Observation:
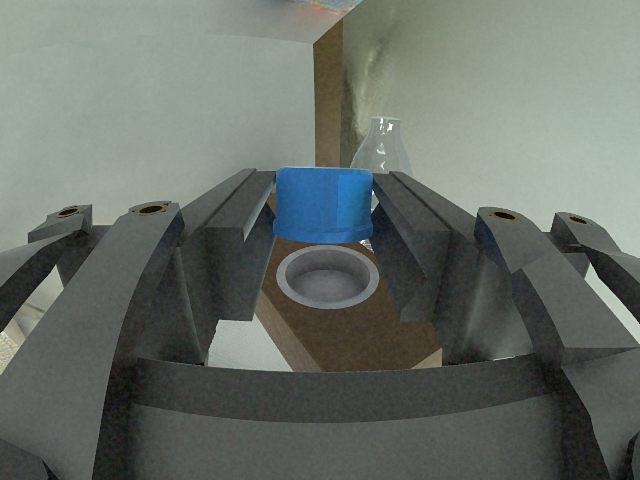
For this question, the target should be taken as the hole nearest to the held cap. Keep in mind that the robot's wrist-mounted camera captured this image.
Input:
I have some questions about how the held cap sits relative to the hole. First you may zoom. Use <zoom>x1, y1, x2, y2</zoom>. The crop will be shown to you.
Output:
<zoom>160, 140, 480, 460</zoom>
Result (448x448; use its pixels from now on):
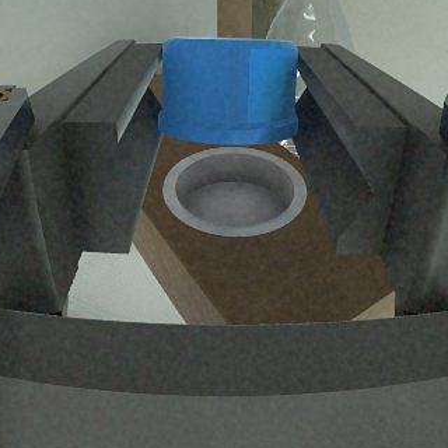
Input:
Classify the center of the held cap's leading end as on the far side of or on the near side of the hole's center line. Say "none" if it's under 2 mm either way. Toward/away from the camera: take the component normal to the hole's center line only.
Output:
Near side
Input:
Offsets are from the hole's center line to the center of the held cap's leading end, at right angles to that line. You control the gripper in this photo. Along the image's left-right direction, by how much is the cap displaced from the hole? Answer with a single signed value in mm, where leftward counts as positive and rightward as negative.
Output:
+2.4 mm
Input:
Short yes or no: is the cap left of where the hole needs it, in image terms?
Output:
Yes
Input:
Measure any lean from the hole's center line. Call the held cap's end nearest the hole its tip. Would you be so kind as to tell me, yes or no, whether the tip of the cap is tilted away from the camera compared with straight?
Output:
No
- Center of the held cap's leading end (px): (228, 127)
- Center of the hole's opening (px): (235, 186)
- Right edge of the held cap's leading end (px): (296, 129)
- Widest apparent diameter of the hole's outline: 119 px
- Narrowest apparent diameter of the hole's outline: 74 px
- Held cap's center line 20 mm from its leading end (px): (230, 42)
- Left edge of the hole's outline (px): (175, 184)
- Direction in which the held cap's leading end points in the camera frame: [-0.03, 0.97, 0.24]
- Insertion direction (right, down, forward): [-0.01, 0.85, 0.53]
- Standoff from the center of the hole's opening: 32.9 mm
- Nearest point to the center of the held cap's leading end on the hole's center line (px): (238, 91)
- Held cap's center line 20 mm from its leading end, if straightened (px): (229, 47)
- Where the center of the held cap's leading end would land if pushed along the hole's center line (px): (225, 229)
